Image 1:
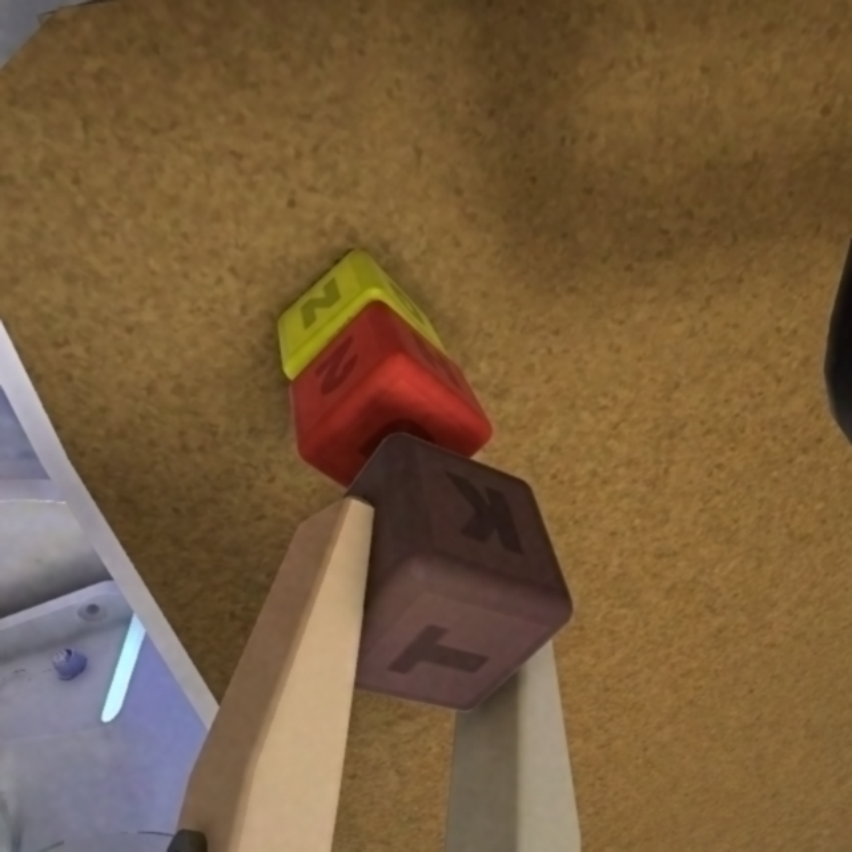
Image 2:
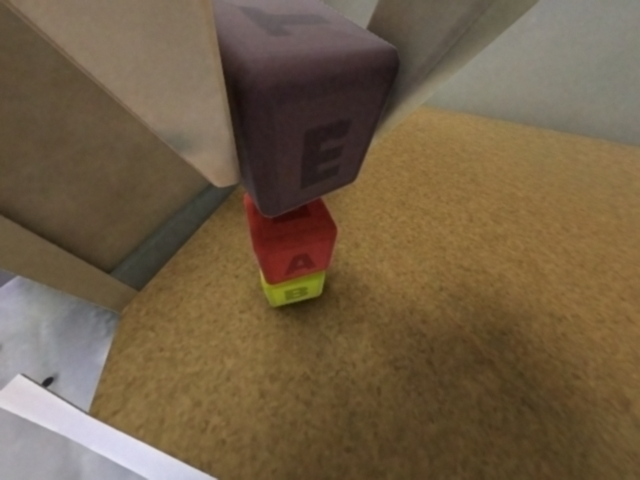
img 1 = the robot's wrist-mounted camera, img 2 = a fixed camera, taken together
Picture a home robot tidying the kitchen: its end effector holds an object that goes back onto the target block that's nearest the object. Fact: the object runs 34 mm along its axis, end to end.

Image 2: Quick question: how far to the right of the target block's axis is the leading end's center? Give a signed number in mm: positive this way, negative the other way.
1.4
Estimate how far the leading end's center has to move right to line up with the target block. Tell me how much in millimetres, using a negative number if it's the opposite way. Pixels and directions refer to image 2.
-1.4
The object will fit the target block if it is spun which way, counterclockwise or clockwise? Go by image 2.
clockwise
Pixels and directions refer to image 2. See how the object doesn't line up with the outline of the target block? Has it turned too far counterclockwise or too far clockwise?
counterclockwise
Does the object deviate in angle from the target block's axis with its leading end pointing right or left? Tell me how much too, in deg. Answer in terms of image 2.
Left, 3 degrees
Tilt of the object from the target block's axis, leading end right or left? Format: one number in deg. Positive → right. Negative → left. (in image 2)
-3
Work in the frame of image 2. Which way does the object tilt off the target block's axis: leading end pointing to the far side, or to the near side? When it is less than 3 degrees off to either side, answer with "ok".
Far side
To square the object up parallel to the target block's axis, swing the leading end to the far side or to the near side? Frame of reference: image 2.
Near side
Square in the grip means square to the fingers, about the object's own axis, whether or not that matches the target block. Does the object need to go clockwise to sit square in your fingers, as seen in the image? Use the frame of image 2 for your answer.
Yes
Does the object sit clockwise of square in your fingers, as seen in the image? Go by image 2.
No
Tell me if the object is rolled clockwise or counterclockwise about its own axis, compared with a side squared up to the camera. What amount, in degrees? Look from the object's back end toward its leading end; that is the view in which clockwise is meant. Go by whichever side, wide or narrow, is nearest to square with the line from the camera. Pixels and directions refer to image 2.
Counterclockwise, 30 degrees
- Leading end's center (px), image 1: (419, 507)
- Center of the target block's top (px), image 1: (400, 448)
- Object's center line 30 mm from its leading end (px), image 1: (442, 631)
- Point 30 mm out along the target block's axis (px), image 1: (430, 535)
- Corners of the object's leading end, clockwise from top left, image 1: (391, 423), (530, 478), (442, 575), (310, 535)
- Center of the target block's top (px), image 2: (288, 208)
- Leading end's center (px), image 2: (289, 168)
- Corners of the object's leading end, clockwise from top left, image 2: (221, 151), (304, 129), (355, 184), (266, 223)
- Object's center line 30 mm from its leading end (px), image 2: (288, 49)
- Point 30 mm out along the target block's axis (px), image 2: (282, 135)
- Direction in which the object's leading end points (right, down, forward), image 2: [-0.13, 0.48, 0.86]
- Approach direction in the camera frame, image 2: [-0.07, 0.59, 0.80]
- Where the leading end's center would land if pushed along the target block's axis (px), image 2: (291, 209)
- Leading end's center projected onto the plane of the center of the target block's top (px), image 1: (401, 453)
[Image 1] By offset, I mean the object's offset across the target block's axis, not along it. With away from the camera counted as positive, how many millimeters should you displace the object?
-1.6 mm
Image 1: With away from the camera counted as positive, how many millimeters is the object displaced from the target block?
1.6 mm
